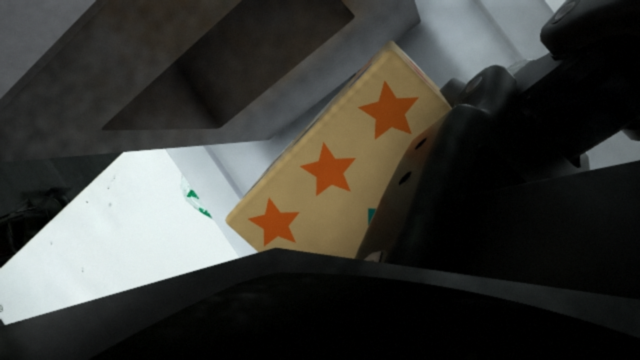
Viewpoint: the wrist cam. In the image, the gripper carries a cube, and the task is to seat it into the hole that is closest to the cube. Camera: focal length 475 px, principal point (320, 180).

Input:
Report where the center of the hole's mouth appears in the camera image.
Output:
(247, 65)

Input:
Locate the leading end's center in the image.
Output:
(316, 117)

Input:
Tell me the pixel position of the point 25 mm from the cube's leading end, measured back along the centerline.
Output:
(378, 177)

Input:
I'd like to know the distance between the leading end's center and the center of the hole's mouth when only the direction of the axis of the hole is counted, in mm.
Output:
20.7 mm

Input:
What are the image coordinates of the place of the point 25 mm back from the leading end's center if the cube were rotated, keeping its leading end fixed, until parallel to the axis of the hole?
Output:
(367, 190)

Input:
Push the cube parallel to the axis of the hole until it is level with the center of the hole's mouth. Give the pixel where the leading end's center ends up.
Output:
(276, 59)

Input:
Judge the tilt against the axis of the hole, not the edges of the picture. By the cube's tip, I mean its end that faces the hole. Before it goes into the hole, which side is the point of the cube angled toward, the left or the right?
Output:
It's angled toward the left.

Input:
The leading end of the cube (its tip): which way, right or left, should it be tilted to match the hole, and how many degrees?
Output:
Right, 11°

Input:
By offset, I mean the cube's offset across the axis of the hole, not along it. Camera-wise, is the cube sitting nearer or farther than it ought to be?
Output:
farther

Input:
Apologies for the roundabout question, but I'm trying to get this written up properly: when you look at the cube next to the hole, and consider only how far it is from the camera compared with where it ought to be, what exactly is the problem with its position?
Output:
It's too far from the camera

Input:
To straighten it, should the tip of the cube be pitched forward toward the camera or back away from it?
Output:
The tip should be pitched back away from the camera.

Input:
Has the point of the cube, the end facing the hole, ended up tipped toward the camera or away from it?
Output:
Toward the camera

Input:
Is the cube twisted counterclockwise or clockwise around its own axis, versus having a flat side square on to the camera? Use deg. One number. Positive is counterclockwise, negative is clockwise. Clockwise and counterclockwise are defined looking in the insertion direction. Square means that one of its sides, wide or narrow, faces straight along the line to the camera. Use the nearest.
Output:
14

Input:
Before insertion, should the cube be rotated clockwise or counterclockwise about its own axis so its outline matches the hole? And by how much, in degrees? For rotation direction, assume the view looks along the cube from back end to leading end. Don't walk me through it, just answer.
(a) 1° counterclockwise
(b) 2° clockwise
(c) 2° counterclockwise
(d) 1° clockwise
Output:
b

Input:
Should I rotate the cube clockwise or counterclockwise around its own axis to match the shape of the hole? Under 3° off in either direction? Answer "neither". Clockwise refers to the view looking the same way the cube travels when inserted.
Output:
neither
